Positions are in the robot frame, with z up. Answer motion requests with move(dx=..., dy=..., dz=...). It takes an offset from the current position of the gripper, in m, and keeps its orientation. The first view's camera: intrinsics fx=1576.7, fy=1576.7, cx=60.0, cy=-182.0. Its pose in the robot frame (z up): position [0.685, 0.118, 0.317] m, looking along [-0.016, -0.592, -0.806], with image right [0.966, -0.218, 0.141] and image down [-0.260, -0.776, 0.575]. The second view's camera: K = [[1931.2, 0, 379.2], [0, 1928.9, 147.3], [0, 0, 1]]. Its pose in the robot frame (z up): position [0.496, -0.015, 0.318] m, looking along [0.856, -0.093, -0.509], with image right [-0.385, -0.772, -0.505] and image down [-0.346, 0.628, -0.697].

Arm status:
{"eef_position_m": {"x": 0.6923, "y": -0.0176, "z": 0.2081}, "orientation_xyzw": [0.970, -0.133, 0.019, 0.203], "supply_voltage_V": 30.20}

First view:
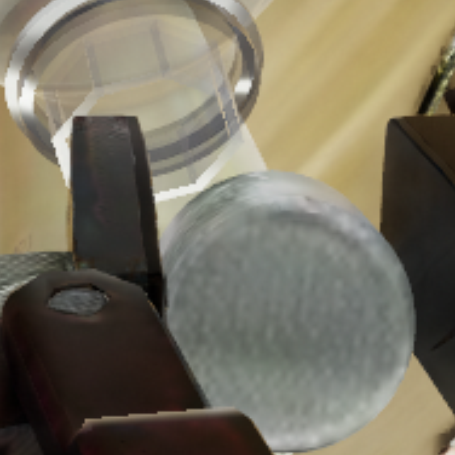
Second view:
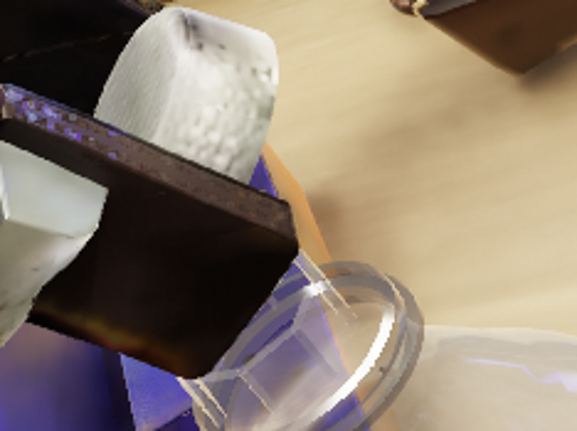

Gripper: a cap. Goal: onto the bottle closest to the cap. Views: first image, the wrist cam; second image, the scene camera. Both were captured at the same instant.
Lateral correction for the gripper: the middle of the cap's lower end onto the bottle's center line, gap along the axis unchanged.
move(dx=-0.0080, dy=0.0105, dz=0.0000)
